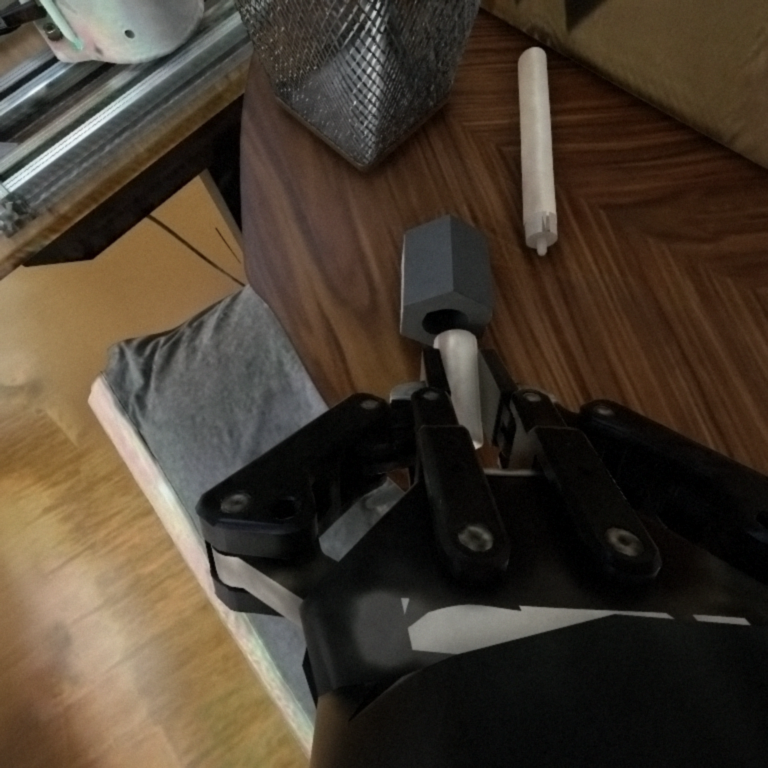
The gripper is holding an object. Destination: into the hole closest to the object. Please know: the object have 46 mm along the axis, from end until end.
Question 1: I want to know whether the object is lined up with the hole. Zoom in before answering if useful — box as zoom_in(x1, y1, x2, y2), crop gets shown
zoom_in(380, 300, 530, 450)
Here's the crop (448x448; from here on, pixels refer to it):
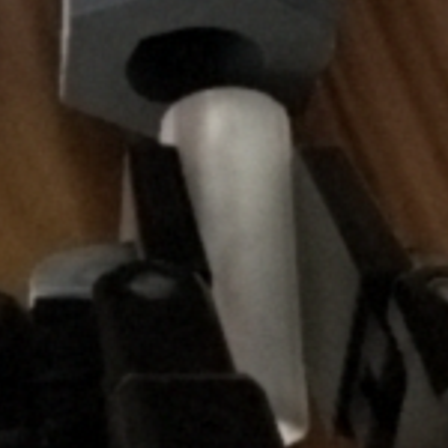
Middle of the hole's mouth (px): [194, 68]
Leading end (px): [221, 115]
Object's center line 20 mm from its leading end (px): [228, 247]
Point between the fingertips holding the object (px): [226, 217]
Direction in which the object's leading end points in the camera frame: [0.02, -0.92, 0.39]
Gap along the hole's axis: 2.2 mm
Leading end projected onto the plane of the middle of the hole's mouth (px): [221, 102]
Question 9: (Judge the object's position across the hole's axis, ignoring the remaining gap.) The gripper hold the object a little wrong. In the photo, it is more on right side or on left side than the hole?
Right side
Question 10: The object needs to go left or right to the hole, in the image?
Left
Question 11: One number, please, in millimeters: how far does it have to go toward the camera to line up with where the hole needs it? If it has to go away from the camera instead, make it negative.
+8.5 mm
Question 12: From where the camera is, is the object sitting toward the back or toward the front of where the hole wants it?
back
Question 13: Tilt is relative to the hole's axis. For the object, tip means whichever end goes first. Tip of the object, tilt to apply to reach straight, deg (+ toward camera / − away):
-4°
